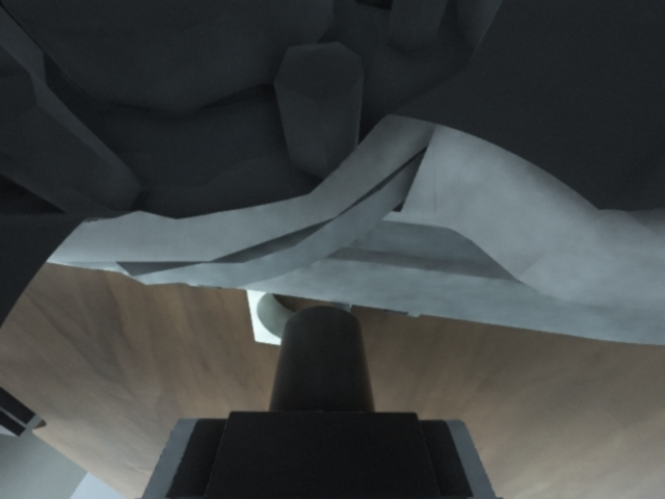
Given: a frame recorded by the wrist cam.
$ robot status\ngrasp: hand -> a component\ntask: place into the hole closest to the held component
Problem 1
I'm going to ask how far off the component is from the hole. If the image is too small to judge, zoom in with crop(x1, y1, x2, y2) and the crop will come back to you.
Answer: crop(160, 149, 510, 499)
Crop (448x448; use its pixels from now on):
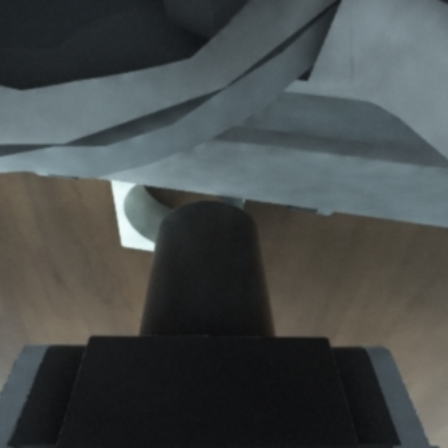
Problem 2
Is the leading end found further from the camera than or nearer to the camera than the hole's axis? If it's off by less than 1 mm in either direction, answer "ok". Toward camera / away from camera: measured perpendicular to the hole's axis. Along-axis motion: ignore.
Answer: nearer
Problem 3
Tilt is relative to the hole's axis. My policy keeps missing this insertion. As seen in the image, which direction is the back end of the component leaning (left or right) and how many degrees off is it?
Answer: Right, 7 degrees
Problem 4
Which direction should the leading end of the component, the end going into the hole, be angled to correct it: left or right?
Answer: right
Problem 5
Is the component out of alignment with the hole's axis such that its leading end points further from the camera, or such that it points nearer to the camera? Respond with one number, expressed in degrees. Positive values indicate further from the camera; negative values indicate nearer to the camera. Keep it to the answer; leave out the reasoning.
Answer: 9
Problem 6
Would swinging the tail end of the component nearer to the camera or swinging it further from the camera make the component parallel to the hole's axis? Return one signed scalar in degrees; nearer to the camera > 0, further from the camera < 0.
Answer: -9
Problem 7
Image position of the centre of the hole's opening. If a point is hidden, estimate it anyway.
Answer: (177, 217)
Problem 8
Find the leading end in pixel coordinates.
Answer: (208, 239)
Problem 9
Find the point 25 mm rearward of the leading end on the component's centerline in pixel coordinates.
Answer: (207, 305)
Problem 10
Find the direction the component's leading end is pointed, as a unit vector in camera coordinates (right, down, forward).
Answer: [-0.02, -0.49, 0.87]
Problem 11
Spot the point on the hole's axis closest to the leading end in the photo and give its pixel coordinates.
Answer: (171, 237)
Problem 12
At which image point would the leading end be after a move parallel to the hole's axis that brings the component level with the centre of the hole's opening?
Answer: (212, 219)
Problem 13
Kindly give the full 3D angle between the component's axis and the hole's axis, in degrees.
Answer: 11
